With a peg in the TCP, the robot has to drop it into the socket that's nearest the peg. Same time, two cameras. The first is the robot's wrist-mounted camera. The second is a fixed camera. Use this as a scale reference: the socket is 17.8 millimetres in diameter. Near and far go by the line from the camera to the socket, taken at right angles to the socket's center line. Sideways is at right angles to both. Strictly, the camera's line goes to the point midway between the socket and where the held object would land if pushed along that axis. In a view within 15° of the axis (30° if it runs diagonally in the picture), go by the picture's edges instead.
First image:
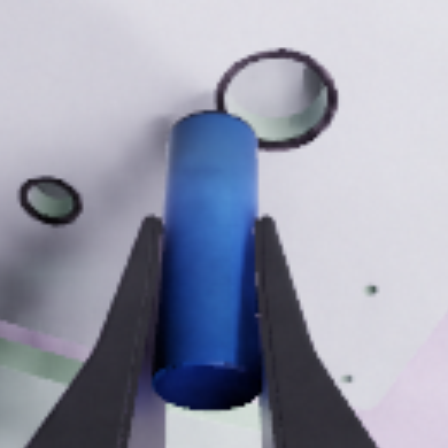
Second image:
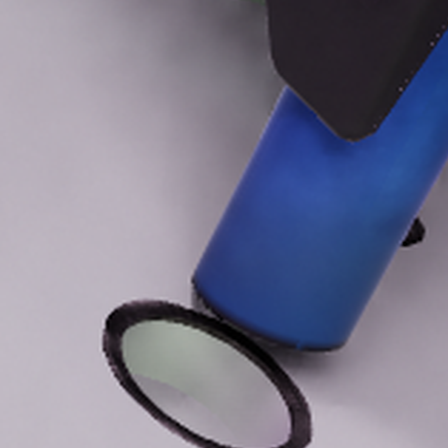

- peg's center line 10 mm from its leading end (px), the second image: [313, 222]
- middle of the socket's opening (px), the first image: [276, 101]
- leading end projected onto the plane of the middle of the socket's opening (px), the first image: [213, 131]
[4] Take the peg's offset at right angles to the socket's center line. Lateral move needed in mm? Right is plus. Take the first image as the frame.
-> 11.3 mm
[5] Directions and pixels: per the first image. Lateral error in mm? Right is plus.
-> -11.3 mm
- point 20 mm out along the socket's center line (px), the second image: [329, 221]
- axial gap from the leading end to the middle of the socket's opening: 2.4 mm
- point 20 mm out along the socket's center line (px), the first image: [280, 171]
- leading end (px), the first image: [212, 139]
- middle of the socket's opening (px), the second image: [208, 381]
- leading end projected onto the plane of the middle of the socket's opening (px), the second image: [254, 328]
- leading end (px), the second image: [267, 311]
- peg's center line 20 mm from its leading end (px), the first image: [210, 228]
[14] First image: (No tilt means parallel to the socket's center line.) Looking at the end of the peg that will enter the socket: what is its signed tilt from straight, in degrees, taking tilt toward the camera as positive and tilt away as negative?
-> 10°
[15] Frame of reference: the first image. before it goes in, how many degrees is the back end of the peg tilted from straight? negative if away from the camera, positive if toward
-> -10°
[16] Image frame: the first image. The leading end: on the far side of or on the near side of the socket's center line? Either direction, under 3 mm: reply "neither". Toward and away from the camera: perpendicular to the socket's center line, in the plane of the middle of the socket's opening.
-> far side
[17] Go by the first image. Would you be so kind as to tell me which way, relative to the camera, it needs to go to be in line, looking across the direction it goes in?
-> Toward the camera
